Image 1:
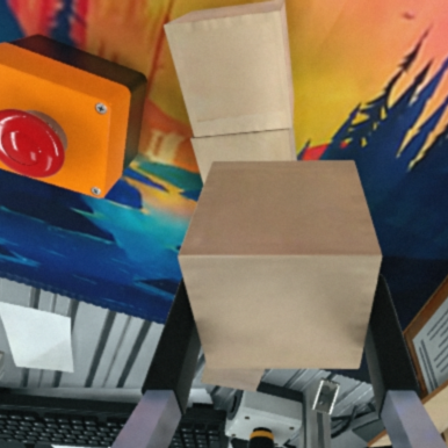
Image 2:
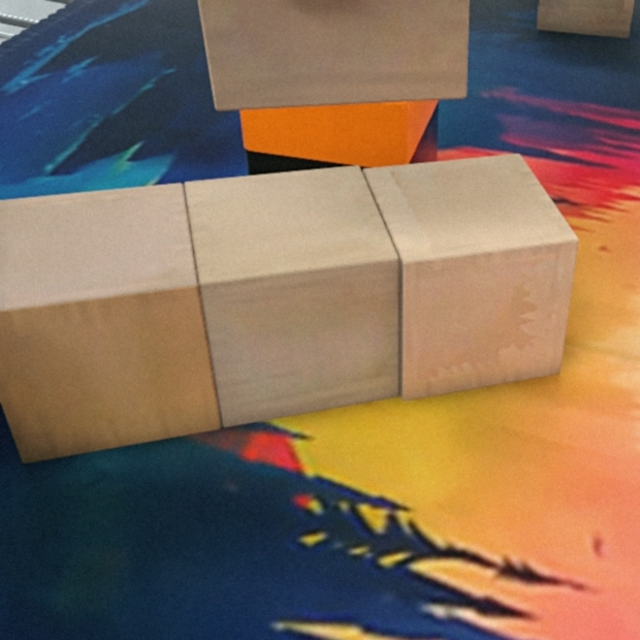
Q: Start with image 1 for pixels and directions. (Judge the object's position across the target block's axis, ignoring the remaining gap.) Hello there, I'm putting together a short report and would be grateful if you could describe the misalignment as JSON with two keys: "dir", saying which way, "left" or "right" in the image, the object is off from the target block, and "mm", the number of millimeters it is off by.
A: {"dir": "right", "mm": 22}
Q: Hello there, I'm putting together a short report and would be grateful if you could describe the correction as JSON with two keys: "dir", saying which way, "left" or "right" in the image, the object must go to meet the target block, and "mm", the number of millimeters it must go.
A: {"dir": "left", "mm": 22}
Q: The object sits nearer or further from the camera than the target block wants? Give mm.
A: Nearer, 19 mm.
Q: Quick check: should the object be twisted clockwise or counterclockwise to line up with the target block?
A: counterclockwise
